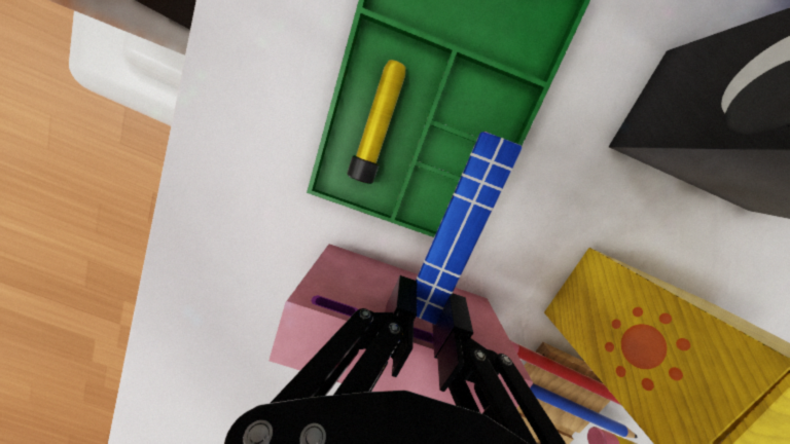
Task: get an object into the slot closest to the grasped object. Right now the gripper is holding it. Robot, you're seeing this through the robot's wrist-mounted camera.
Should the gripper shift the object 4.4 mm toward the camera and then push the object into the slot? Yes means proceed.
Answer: No. That move goes the wrong way. Turn the object 8 degrees counterclockwise, as seen from its back end. Shift the object 4.4 mm away from the camera. Then slide it straight in.

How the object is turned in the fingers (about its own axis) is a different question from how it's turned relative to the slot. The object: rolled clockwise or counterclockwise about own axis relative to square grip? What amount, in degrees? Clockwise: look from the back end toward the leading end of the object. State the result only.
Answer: 8 degrees clockwise

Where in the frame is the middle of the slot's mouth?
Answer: (414, 332)

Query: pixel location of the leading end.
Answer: (419, 317)

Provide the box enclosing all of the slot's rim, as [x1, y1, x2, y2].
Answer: [395, 323, 433, 341]

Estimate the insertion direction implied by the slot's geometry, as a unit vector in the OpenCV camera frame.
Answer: [-0.34, 0.90, 0.27]

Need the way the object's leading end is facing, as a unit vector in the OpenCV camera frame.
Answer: [-0.35, 0.90, 0.25]

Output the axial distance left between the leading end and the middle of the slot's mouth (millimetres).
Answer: 10.9

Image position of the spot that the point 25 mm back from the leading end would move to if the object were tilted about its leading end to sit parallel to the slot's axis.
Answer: (441, 268)

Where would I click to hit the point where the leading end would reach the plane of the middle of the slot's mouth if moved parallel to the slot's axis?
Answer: (410, 336)

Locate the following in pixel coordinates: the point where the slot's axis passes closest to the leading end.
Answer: (423, 313)
